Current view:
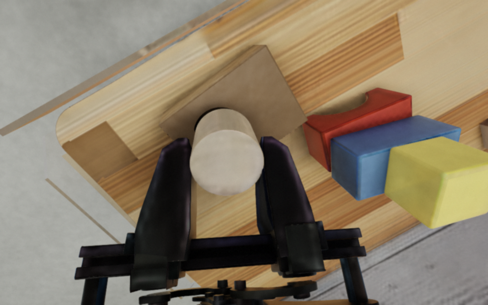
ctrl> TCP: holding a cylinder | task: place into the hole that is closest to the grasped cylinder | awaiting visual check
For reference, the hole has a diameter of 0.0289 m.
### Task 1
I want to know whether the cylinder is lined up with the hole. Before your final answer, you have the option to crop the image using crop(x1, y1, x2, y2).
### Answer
crop(160, 70, 280, 190)
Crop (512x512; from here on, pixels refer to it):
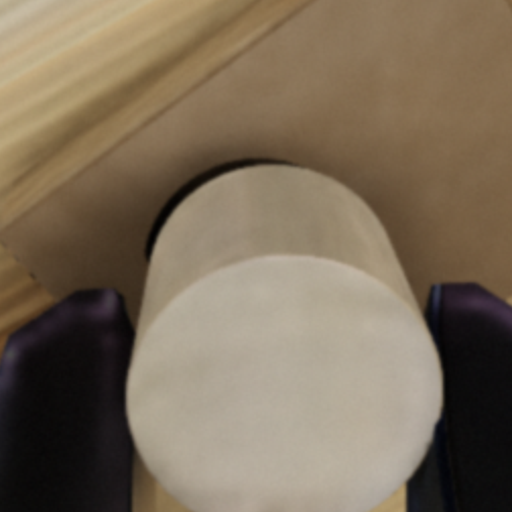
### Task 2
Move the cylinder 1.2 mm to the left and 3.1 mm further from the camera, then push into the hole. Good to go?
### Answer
No. Tilt the cylinder's tail end 5 degrees to the right, pivoting on its leading end. Then make that move, and guide it straight in.
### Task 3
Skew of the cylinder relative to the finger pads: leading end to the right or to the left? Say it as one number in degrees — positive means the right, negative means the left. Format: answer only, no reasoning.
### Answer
0
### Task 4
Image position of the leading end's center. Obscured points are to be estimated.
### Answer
[273, 284]
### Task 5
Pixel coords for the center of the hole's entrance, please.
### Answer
[257, 269]
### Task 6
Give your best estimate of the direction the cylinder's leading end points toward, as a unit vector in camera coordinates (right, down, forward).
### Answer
[-0.11, -0.42, 0.90]
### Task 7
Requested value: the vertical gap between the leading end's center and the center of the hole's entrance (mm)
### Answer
15.0 mm
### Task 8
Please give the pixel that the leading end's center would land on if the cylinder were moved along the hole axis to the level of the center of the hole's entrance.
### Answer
[258, 244]
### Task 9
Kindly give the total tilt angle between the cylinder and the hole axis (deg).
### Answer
5 degrees
